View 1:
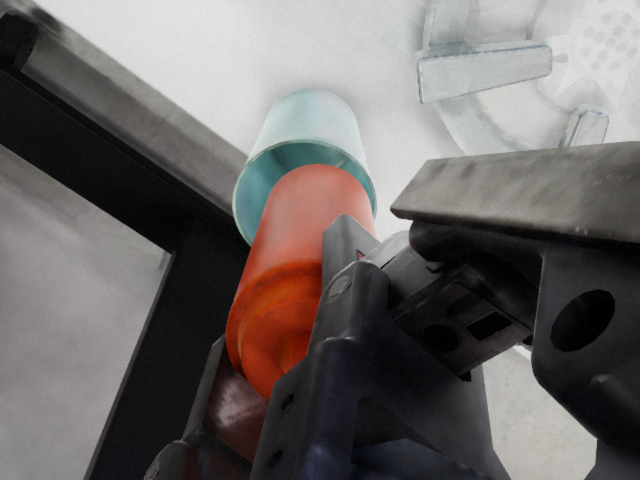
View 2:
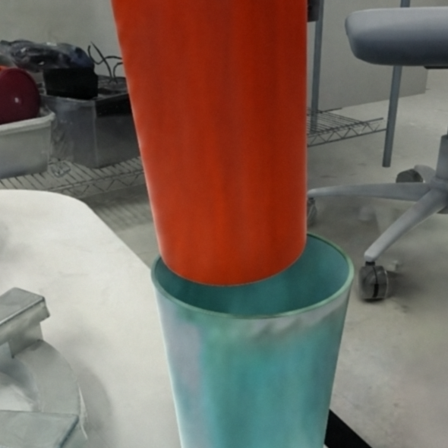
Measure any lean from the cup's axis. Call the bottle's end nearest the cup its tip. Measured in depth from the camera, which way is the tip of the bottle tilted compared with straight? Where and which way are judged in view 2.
Away from the camera

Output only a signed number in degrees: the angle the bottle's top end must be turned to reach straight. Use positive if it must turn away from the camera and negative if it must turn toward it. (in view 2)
9

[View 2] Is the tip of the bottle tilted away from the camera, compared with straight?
Yes

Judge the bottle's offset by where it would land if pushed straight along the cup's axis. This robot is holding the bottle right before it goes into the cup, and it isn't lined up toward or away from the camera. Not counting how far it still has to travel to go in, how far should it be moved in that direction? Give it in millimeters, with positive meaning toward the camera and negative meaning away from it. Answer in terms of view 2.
+2 mm

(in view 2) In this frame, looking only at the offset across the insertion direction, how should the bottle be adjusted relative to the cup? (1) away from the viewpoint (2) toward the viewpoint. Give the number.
2

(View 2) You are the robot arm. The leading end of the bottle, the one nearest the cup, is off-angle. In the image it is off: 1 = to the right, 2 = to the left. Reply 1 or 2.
1

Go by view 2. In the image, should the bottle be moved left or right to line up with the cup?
Right
